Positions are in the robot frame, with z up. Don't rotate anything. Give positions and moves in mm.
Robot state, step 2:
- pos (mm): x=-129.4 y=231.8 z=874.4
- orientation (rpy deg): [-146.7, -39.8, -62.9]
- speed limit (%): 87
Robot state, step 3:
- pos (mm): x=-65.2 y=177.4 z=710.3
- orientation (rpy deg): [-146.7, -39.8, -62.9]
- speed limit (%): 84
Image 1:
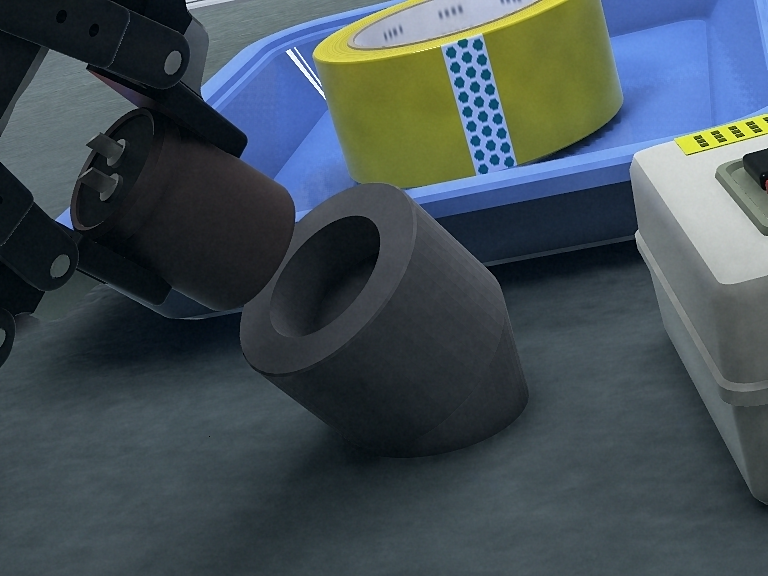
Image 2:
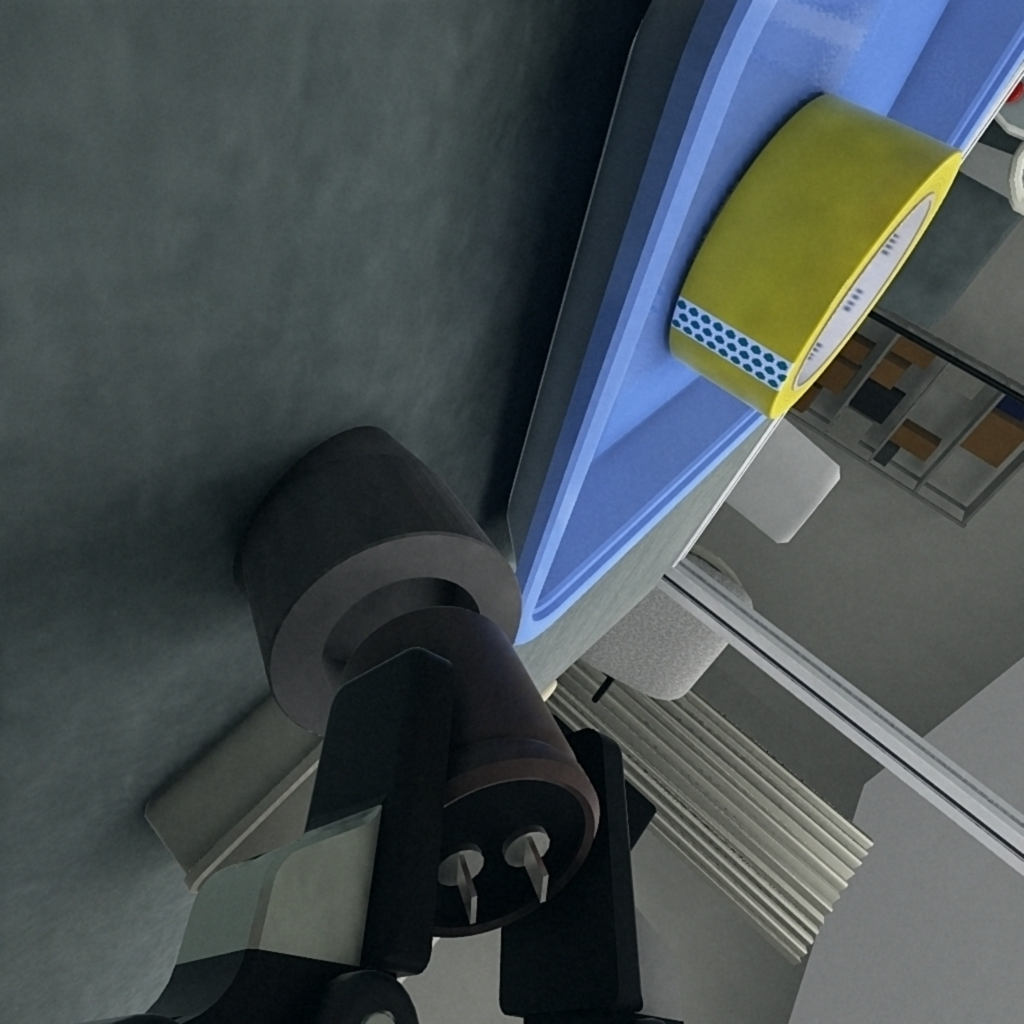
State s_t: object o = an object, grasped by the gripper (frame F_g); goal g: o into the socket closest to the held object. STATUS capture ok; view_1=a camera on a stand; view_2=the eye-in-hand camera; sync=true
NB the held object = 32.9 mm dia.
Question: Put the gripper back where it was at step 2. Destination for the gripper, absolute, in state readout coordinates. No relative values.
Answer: x=-129.4 y=231.8 z=874.4
